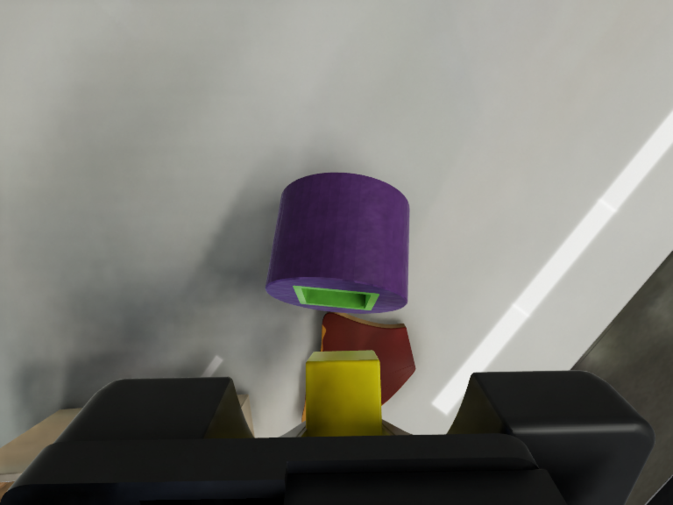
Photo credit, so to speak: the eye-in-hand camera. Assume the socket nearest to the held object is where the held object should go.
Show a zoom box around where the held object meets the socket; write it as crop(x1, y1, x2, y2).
crop(280, 240, 490, 450)
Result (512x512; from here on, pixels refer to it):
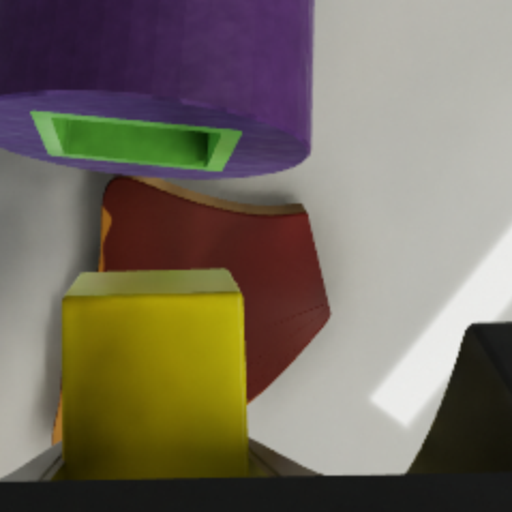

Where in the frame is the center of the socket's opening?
(135, 144)

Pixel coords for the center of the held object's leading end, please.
(152, 281)

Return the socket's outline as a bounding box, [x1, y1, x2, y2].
[50, 117, 221, 167]

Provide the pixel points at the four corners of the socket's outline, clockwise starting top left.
(50, 117), (221, 133), (206, 167), (63, 153)

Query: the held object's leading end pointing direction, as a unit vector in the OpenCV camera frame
[-0.03, -0.99, 0.16]

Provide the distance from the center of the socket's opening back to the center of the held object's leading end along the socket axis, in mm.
25.2 mm

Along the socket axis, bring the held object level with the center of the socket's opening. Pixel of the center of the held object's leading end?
(164, 141)

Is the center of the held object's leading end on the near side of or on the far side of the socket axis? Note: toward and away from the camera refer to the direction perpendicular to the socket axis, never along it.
Near side

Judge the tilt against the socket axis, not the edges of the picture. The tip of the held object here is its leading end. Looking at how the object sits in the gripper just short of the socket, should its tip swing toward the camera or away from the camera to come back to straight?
Its tip should swing 12° away from the camera.

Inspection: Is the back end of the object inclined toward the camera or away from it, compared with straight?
The back end is inclined 12° away from the camera.

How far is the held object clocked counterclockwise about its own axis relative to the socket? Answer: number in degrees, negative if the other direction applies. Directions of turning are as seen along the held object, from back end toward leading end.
2

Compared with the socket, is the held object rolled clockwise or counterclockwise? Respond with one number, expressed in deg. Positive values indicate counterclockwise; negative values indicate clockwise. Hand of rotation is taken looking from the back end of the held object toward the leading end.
2

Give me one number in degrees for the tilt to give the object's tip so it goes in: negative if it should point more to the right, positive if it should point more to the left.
-7°

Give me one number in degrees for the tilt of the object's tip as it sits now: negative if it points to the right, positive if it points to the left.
+7°
